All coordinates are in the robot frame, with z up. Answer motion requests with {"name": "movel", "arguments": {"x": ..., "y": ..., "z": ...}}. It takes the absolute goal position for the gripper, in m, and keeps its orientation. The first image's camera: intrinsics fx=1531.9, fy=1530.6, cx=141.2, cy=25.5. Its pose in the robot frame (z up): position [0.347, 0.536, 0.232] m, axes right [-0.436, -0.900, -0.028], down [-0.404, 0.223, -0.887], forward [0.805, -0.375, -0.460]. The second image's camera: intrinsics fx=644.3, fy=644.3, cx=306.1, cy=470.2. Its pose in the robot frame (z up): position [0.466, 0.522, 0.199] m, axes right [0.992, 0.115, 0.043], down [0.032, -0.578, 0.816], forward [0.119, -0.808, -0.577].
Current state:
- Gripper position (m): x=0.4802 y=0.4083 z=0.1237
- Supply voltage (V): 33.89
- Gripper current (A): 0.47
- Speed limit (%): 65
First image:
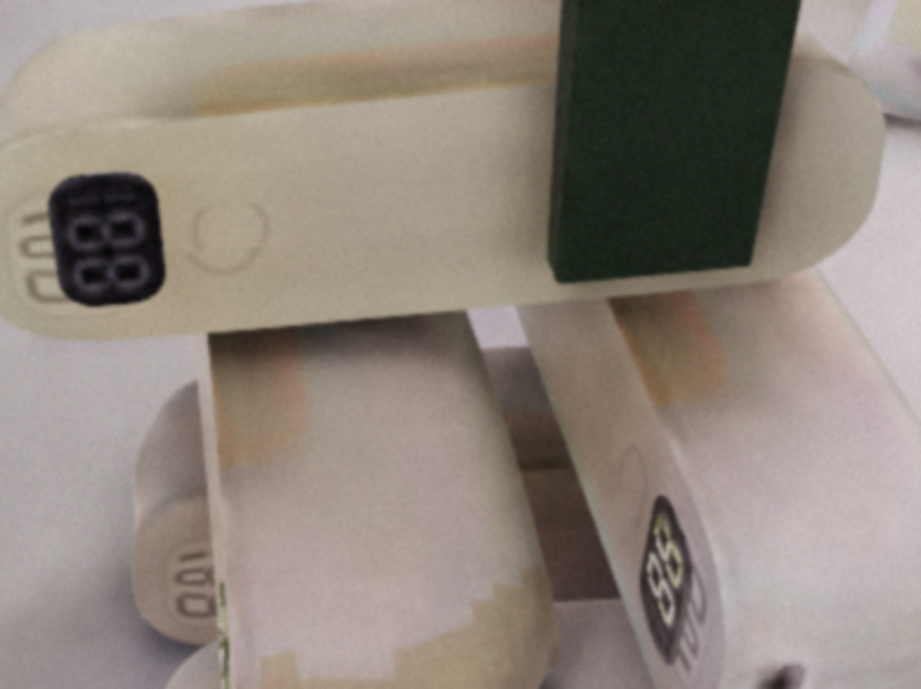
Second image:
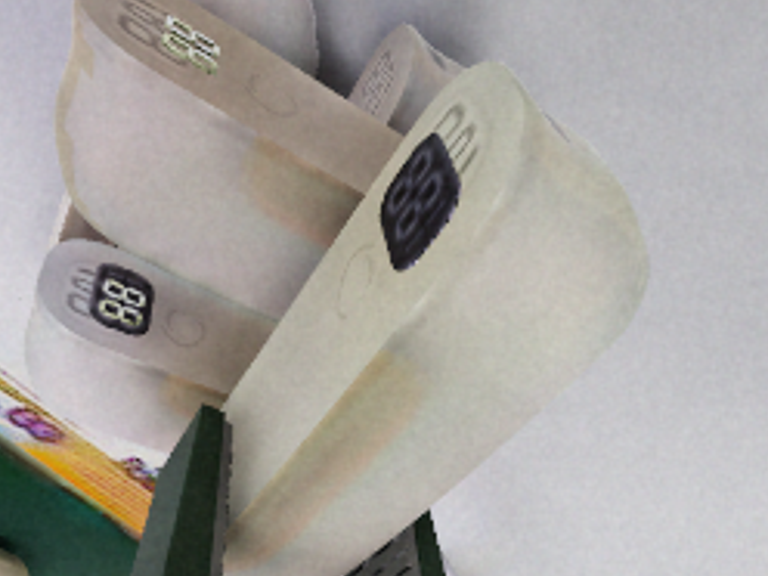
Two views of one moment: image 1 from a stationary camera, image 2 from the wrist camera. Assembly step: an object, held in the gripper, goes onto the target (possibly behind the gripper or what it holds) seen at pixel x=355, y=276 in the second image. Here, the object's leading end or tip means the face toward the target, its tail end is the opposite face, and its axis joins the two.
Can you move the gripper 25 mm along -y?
{"name": "movel", "arguments": {"x": 0.4802, "y": 0.3833, "z": 0.1237}}
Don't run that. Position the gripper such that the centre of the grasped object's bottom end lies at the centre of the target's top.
{"name": "movel", "arguments": {"x": 0.4821, "y": 0.4216, "z": 0.1164}}
